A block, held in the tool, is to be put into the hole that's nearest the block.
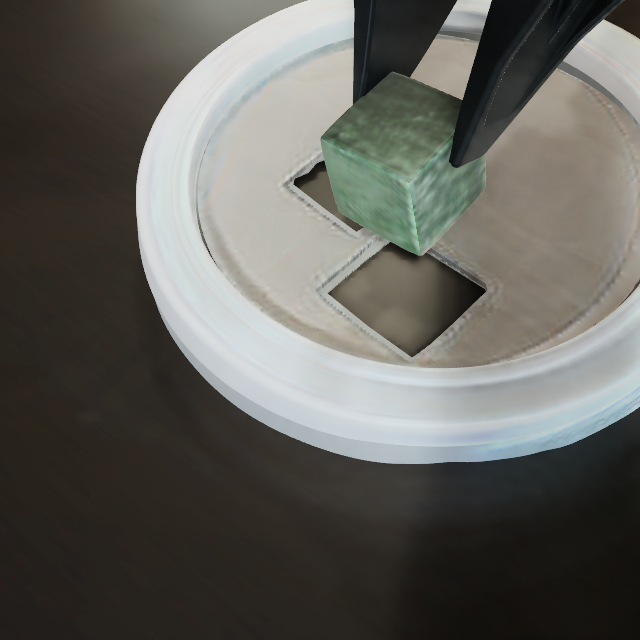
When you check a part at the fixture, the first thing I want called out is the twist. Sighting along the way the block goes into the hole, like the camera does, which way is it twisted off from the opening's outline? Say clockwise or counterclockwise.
counterclockwise

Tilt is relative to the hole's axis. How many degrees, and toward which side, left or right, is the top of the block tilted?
8 degrees, left

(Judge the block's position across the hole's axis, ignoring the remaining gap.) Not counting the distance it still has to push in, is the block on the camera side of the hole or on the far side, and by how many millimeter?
On the far side, 13.7 mm.

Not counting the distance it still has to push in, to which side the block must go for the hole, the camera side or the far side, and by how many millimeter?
To the camera side, 13.7 mm.

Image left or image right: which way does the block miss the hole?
Image right

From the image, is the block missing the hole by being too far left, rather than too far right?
No

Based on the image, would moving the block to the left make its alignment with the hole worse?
No
